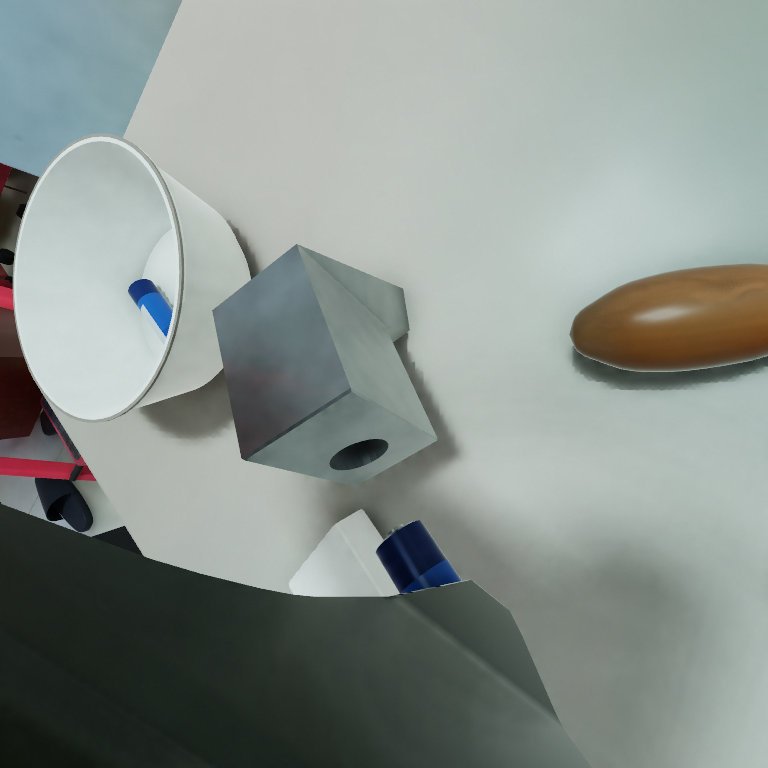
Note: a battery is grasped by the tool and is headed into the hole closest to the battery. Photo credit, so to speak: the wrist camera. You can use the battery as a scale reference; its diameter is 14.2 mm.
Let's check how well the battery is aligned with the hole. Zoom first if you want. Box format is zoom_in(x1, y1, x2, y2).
zoom_in(270, 380, 500, 610)
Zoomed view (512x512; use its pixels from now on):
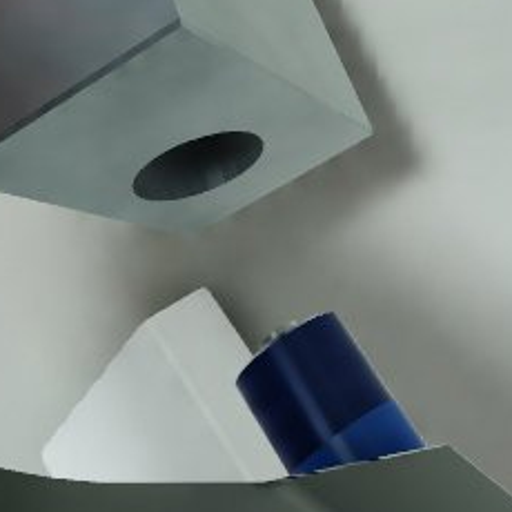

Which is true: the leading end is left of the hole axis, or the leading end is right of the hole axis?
Right

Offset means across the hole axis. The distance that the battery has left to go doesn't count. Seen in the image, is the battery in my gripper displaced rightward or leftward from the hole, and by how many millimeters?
Rightward, 2.1 mm

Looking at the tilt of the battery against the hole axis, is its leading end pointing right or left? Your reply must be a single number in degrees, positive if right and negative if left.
-13

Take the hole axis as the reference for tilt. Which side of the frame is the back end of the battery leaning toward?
Right

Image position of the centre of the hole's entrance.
(199,167)

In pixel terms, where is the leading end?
(277,334)

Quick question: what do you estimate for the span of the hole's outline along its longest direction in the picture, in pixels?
139

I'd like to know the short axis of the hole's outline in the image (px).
54

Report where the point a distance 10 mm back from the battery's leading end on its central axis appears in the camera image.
(326,411)

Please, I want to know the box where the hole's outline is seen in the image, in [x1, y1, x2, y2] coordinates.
[132, 131, 263, 201]

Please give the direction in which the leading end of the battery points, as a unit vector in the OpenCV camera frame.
[-0.54, -0.70, 0.47]

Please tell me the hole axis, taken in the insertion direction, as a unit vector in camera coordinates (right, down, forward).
[-0.34, -0.80, 0.50]

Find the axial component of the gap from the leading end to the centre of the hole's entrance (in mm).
23.1

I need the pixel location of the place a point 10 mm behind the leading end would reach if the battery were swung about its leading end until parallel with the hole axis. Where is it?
(308,421)

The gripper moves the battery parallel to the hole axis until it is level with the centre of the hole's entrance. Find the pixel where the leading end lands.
(214,161)
